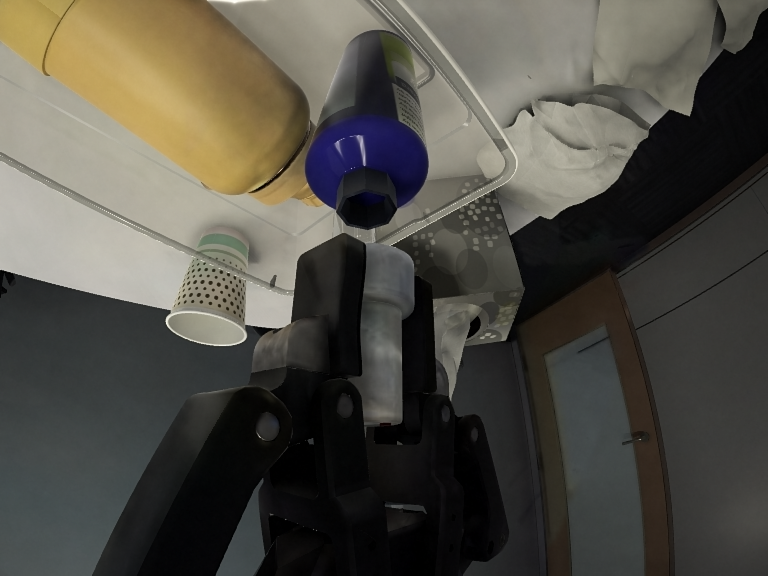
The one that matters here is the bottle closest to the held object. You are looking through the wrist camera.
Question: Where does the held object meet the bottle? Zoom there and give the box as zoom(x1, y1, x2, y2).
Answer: zoom(210, 110, 580, 480)
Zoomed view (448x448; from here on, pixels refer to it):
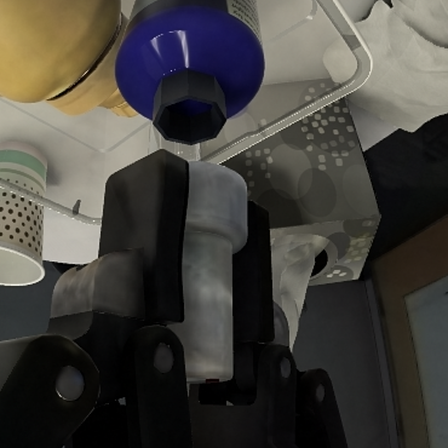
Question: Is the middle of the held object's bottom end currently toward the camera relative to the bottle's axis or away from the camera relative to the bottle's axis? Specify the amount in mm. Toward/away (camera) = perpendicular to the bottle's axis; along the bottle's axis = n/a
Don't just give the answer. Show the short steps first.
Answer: Leading end at [192, 190], bottle at [189, 122]
Gap along the axis ≈ 28.6 mm
Pushed straight on, it lands at [190, 110]
Its miss has a component of 11.4 px toward the camera
Scale that way ≈ 2.26 px/mm
Offset = 11.4 / 2.26 = 5.0 mm
So: 5.0 mm toward
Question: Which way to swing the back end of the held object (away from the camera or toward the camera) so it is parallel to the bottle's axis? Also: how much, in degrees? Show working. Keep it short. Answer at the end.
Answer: Leading end at [192, 190]
30 mm back along its center line: [194, 304]
If it were straight, that would be at [196, 301]
The difference has a component of 2.7 px away from the camera
At about 1.38 px/mm, that's 2.7 / 1.38 = 2.0 mm
Its back end leans asin(2.0 / 30) = 4° that way, so its leading end points toward the camera
So: 4° toward
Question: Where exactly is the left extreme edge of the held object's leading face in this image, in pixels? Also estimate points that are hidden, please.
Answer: [138, 191]
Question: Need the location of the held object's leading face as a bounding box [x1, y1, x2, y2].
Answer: [138, 160, 246, 214]
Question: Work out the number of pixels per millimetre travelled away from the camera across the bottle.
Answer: 2.2
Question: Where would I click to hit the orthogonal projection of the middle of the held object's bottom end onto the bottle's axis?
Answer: [192, 200]
